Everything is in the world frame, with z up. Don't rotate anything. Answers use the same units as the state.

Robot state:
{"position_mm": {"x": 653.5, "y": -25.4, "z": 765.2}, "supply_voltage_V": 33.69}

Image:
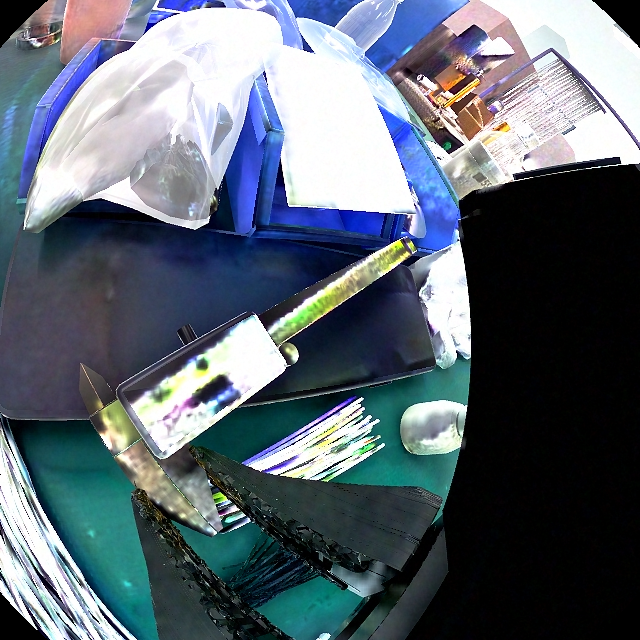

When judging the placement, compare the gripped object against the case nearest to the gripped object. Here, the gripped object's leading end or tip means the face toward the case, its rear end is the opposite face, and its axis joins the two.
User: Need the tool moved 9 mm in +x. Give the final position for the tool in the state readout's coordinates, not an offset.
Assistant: {"x": 662.5, "y": -25.4, "z": 765.2}

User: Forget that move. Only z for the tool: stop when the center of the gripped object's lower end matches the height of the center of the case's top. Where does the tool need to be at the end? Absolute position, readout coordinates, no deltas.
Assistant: {"x": 653.5, "y": -25.4, "z": 741.0}

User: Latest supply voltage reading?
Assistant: 33.69 V
